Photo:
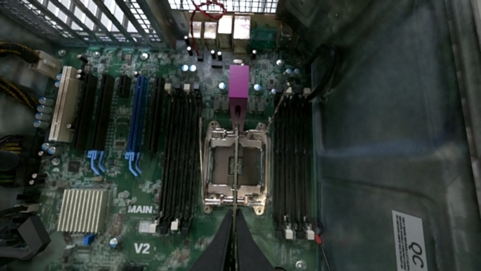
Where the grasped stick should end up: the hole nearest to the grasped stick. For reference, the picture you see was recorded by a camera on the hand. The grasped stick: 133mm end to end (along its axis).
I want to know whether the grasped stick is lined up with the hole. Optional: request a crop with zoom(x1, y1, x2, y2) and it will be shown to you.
zoom(90, 11, 350, 271)
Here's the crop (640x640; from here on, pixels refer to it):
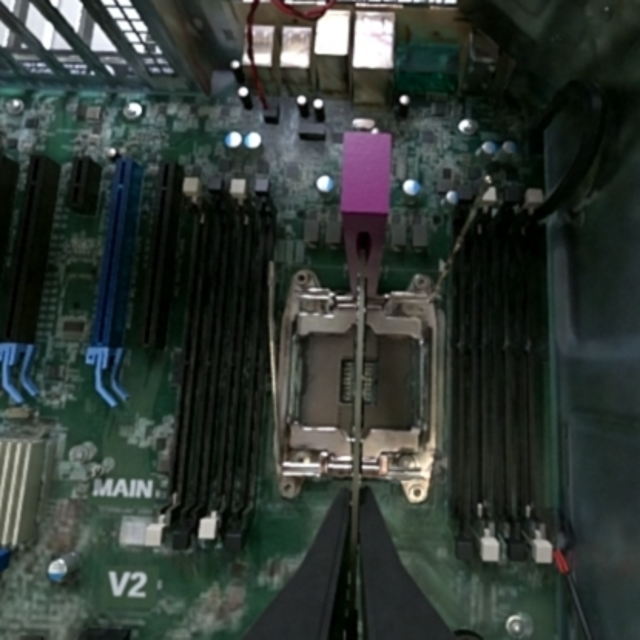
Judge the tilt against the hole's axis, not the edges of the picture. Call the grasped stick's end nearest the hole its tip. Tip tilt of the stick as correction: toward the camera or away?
As correction, the tip should be tilted 10° toward the camera.
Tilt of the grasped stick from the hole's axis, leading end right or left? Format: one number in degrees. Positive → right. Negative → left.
0
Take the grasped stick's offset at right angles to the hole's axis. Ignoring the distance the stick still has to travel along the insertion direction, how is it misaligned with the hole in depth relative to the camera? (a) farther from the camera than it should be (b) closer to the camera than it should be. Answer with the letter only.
a
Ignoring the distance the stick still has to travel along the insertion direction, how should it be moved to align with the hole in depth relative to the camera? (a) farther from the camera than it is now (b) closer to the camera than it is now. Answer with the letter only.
b
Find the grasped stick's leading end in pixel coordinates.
(362, 271)
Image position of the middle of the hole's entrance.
(363, 249)
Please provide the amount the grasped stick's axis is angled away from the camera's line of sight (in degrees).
67
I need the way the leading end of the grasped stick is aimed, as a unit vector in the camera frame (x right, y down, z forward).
[0.02, -0.95, 0.32]
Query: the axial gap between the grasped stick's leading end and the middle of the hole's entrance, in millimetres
6
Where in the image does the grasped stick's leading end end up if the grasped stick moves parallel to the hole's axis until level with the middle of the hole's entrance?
(363, 252)
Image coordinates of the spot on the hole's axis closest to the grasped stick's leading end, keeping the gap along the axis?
(362, 269)
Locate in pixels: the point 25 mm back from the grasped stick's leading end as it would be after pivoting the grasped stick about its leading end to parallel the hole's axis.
(359, 355)
